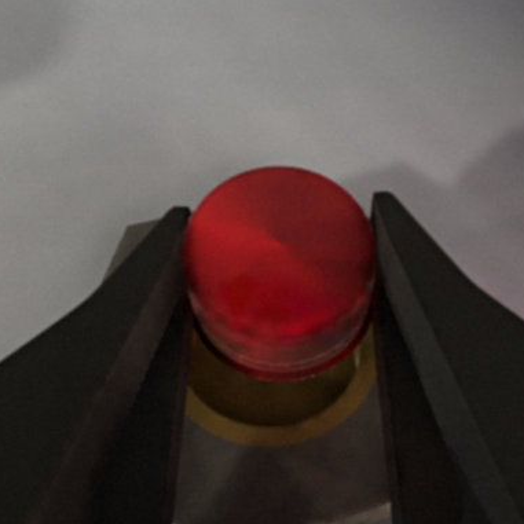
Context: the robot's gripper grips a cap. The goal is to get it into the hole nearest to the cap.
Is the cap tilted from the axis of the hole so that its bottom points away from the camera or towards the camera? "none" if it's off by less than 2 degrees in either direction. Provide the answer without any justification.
away

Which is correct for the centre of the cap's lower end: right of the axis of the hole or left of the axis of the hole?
right

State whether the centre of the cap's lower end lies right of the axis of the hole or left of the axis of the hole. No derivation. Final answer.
right

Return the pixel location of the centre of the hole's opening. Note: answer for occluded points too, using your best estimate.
(269, 344)

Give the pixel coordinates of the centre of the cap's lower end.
(281, 294)

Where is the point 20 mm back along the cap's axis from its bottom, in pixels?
(279, 246)

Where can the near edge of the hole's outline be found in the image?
(275, 426)

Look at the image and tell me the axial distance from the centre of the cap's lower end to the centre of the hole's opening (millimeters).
20.0 mm

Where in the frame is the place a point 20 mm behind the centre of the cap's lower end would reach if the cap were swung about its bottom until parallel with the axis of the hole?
(277, 229)

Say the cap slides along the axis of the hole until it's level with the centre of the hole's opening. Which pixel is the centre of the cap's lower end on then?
(284, 343)
